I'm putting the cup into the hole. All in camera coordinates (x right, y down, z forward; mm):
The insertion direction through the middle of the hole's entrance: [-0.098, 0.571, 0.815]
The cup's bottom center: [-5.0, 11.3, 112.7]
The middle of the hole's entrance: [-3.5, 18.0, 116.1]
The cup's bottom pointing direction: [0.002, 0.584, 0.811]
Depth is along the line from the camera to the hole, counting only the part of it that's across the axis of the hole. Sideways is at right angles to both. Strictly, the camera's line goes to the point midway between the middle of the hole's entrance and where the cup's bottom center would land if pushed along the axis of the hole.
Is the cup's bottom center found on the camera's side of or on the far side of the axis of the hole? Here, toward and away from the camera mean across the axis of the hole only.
far side

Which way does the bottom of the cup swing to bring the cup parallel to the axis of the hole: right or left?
left

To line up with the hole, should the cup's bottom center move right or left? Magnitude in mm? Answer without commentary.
2.4 mm right

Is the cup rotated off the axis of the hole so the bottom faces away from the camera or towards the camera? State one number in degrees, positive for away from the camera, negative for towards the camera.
0
